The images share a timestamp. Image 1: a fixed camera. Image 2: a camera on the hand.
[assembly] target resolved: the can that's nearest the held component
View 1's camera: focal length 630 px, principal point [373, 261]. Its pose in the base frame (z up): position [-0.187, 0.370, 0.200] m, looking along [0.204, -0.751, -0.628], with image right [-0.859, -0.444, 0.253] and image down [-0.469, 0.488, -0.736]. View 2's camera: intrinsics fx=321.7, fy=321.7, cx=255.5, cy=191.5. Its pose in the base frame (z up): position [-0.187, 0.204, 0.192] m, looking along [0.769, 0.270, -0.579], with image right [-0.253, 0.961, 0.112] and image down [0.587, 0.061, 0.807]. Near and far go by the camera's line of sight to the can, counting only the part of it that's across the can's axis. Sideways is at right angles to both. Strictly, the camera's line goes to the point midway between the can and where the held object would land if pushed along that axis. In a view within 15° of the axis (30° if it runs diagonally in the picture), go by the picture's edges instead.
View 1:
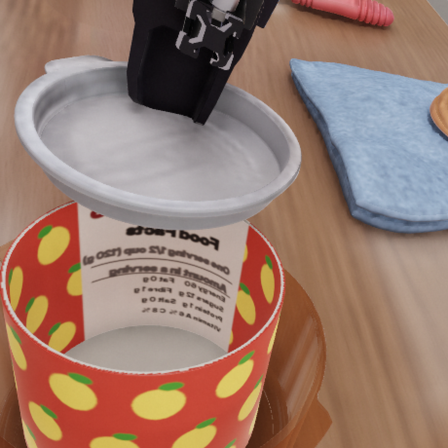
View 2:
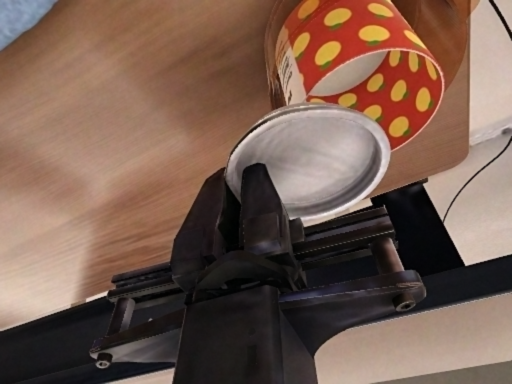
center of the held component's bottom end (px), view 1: [167, 157]
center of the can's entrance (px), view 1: [153, 268]
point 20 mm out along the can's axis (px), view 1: [156, 200]
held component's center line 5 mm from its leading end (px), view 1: [169, 141]
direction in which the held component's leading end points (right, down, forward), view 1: [-0.30, 0.74, 0.60]
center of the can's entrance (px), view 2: [366, 116]
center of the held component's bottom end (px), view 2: [303, 159]
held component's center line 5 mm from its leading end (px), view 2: [305, 168]
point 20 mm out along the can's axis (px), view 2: [382, 151]
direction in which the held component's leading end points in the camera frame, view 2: [-0.08, -0.78, 0.62]
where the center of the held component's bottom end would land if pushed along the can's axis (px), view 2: [298, 140]
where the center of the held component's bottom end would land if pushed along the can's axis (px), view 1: [165, 192]
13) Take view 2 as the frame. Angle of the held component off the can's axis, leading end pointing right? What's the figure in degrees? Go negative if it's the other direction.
0
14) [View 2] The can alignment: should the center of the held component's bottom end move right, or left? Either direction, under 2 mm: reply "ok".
right
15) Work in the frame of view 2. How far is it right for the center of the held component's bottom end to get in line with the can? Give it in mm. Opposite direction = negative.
30.1
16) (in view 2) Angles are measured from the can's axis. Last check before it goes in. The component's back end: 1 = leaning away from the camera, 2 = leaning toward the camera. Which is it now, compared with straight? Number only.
2
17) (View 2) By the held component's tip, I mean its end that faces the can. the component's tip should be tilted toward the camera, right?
yes
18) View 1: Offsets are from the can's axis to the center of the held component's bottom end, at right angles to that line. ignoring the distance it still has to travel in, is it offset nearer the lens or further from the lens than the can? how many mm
further from the lens, 30.0 mm
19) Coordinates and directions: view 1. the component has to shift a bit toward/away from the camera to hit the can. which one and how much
toward, 30.0 mm
